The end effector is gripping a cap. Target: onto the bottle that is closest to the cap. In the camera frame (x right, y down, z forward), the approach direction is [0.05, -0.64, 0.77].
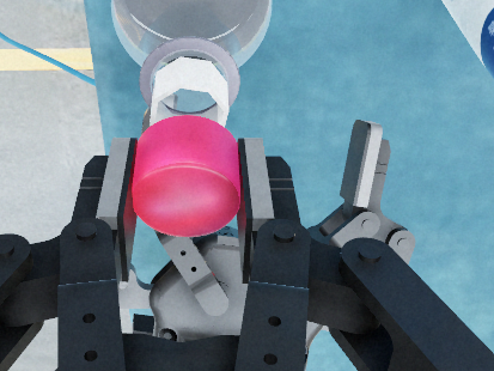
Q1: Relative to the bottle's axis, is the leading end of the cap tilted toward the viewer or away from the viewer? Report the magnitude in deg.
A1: toward, 5°
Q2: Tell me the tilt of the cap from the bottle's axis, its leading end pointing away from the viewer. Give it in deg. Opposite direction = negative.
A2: -5
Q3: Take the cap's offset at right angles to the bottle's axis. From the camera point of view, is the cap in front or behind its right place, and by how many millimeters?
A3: Behind, 2.3 mm
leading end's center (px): (187, 155)
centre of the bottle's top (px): (188, 117)
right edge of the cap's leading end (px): (239, 157)
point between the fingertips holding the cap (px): (186, 177)
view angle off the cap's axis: 42°
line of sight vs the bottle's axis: 34°
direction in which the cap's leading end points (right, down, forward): [0.06, -0.70, 0.71]
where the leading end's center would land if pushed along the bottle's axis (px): (188, 124)
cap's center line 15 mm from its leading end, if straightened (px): (186, 189)
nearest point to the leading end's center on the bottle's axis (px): (188, 149)
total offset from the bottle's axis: 2.3 mm
